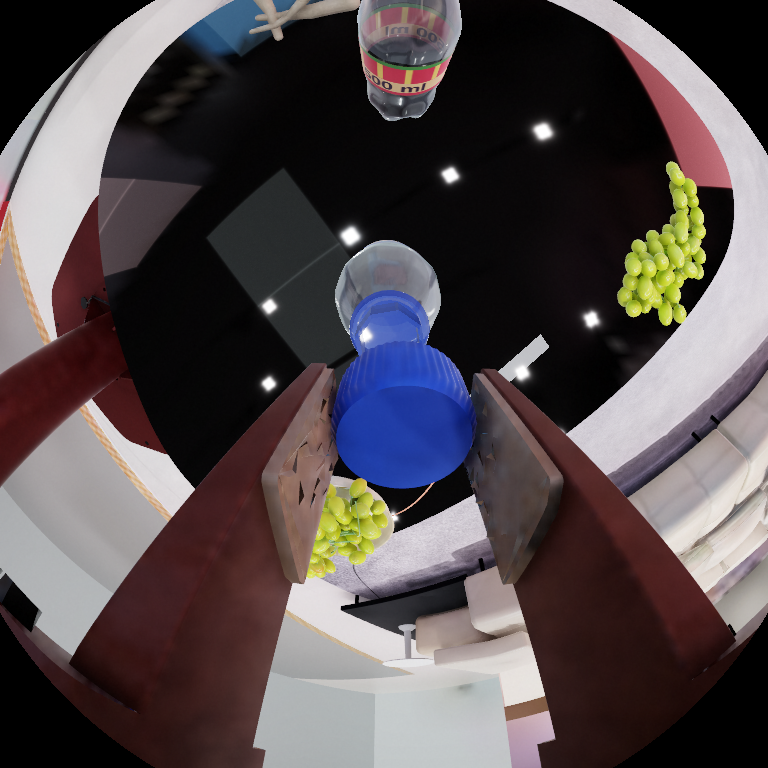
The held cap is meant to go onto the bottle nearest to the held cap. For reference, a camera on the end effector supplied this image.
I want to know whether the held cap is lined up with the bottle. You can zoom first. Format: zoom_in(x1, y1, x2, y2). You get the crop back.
zoom_in(230, 290, 480, 540)
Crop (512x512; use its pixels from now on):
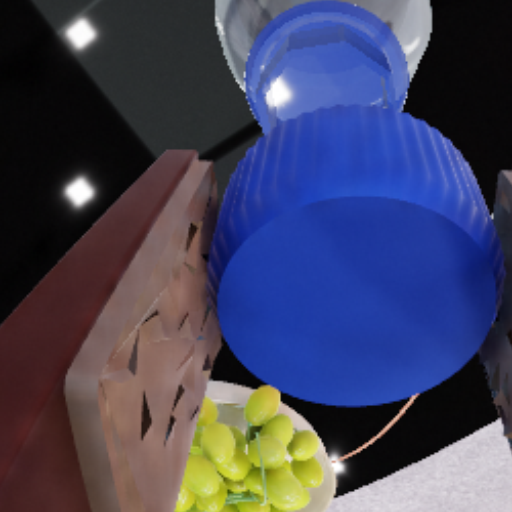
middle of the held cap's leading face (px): (352, 224)
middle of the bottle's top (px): (327, 111)
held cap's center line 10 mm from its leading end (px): (355, 277)
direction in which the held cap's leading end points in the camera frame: [0.01, -0.51, 0.86]
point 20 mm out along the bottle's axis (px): (330, 161)
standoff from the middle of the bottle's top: 0.037 m
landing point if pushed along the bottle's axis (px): (341, 111)
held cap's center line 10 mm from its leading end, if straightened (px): (356, 274)
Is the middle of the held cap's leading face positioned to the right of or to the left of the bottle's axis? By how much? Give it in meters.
0.002 m right
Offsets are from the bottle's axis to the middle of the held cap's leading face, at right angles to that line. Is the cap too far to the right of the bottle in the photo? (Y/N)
Y
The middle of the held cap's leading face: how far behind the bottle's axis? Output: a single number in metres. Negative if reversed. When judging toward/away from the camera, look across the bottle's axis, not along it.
0.000
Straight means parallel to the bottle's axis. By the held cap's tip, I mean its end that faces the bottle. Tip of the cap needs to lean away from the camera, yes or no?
Yes
